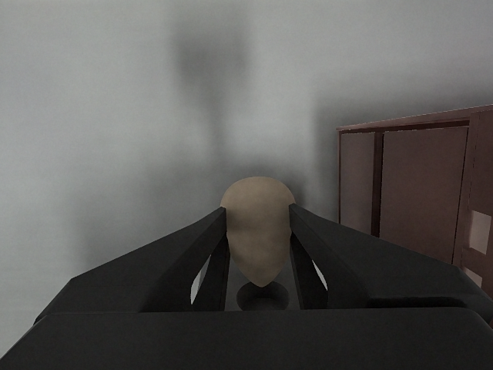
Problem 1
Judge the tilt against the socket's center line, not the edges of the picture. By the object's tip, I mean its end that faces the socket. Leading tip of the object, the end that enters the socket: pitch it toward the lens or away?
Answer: Away
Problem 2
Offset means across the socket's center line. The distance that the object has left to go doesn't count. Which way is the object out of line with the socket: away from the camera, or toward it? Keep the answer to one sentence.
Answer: It is out of line away from the camera.
